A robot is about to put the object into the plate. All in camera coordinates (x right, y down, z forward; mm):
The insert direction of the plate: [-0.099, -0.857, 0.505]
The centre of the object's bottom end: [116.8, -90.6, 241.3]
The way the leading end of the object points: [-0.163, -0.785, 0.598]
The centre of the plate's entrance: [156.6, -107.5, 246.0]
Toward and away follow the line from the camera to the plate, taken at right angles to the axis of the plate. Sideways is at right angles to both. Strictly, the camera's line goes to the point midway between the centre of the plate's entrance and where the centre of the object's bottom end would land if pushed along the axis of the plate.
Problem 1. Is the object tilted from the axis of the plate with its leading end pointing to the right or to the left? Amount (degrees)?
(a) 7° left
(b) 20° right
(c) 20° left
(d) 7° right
a

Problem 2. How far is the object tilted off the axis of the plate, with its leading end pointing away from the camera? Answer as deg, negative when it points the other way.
2

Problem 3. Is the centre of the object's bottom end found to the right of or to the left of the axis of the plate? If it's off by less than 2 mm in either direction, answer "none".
left
